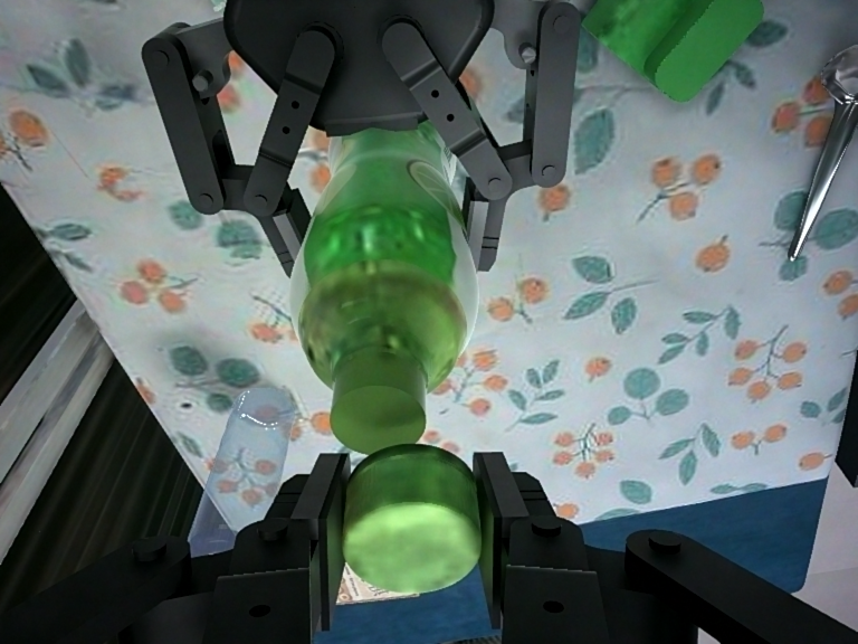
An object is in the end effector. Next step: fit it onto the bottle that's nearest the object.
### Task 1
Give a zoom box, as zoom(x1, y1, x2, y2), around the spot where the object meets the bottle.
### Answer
zoom(280, 320, 580, 620)
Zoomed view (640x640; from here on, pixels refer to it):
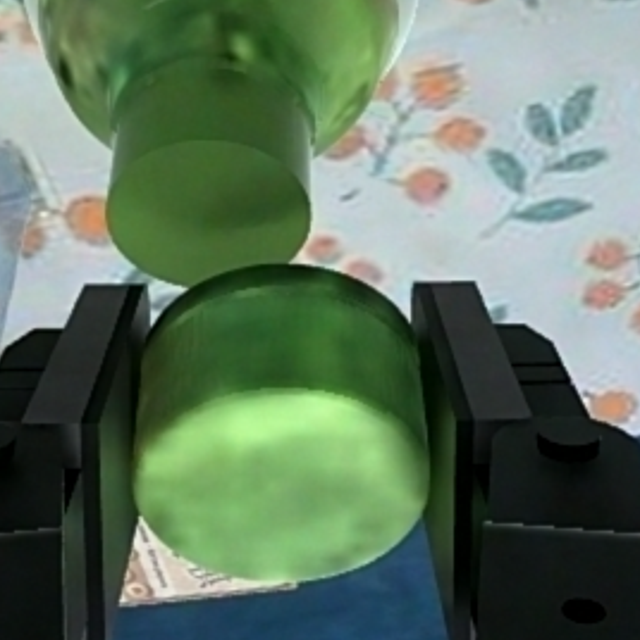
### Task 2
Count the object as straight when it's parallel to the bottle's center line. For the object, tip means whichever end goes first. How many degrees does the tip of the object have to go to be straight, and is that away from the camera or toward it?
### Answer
4°, toward the camera
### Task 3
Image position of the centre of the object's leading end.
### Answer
[281, 366]
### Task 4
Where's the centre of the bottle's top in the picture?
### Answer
[208, 218]
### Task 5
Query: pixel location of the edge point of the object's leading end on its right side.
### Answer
[420, 369]
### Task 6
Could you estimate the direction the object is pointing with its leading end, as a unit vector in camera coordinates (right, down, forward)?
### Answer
[-0.02, -0.52, 0.85]
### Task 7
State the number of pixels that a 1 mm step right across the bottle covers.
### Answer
8.2
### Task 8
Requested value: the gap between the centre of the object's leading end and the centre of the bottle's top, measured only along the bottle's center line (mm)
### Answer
22.8 mm
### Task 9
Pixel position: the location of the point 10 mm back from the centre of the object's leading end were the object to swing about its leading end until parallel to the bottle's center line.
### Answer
[281, 442]
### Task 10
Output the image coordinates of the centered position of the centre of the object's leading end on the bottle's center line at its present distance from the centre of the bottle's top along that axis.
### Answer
[199, 366]
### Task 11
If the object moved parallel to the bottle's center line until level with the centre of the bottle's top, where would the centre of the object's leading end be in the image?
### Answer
[282, 218]
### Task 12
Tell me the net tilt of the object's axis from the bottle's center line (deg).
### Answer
4°
